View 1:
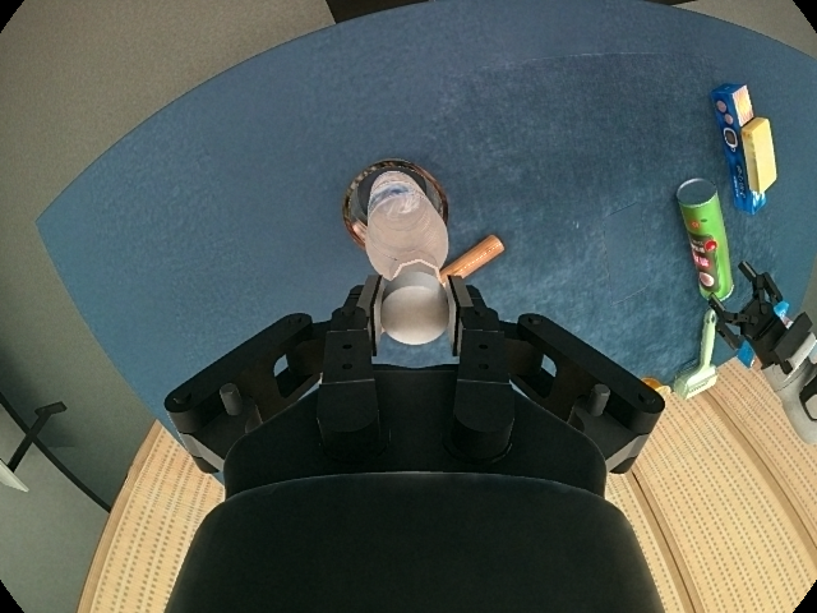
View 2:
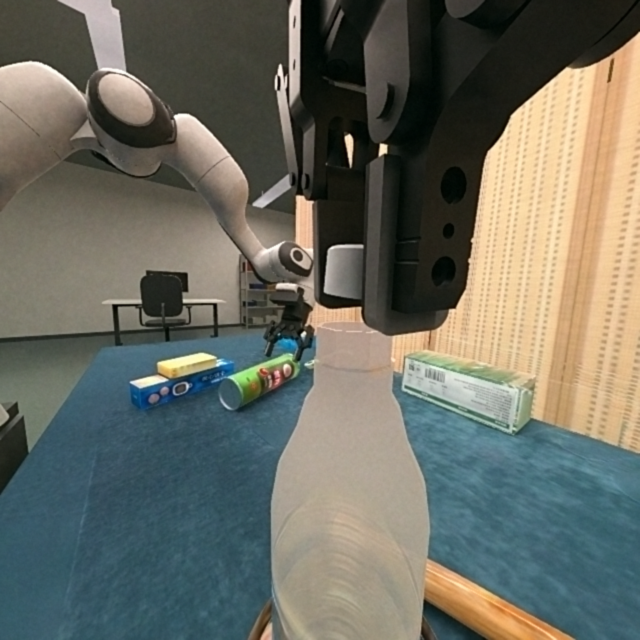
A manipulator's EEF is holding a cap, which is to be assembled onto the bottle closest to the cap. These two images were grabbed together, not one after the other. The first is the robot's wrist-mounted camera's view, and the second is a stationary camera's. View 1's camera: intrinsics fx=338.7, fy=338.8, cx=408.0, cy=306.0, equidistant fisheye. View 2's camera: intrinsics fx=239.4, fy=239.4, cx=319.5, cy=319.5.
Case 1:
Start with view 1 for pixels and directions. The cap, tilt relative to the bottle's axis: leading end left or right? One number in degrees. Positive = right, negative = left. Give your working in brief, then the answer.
Leading end at (414, 301)
10 mm back along its center line: (414, 312)
If it were straight, that would be at (416, 312)
The difference has a component of 2.2 px left
At about 2.29 px/mm, that's 2.2 / 2.29 = 1.0 mm
Its rear end leans asin(1.0 / 10) = 6° that way, so its leading end points right
Answer: 6

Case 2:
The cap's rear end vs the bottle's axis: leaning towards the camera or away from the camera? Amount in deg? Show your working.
Leading end at (414, 301)
10 mm back along its center line: (414, 312)
If it were straight, that would be at (416, 312)
The difference has a component of 0.4 px away from the camera
At about 1.95 px/mm, that's 0.4 / 1.95 = 0.2 mm
Its rear end leans asin(0.2 / 10) = 1° that way, so its leading end points towards the camera
Answer: away, 1°

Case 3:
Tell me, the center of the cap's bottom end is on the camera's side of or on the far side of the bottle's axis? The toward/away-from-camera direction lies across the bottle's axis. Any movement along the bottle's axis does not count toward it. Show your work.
View 1: leading end at (414, 301), bottle at (416, 282)
View 2: leading end at (370, 296), bottle at (354, 325)
Let g be the gap along the axis, d the offset away from view 1's camera, and s the offset to the right in view 1
s ≈ -2.8 mm
In view 1 it looks 8.1 mm out along the axis: 0.45 g + 0.89 d + 0.02 s = 8.1
In view 2 it looks 9.8 mm out along the axis: 0.99 g + 0.09 d + 0.11 s = 9.8
Solving: g = 9.8 mm, d = 4.2 mm
Answer: far side

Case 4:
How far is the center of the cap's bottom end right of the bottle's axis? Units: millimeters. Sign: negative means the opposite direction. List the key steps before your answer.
Leading end at (414, 301), bottle at (416, 282)
Gap along the axis ≈ 9.8 mm
Pushed straight on, it lands at (412, 291)
Its miss has a component of 5.8 px left
Scale that way ≈ 2.06 px/mm
Offset = 5.8 / 2.06 = 2.8 mm
Answer: -2.8
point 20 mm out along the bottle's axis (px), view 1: (421, 302)
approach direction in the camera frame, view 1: [-0.08, -0.50, 0.86]
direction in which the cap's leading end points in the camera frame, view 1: [0.01, -0.53, 0.85]
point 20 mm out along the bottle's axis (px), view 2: (356, 263)
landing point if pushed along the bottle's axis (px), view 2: (369, 326)

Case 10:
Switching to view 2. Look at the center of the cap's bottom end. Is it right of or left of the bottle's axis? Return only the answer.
right

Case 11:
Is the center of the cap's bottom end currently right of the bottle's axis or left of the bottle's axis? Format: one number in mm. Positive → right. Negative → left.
5.0
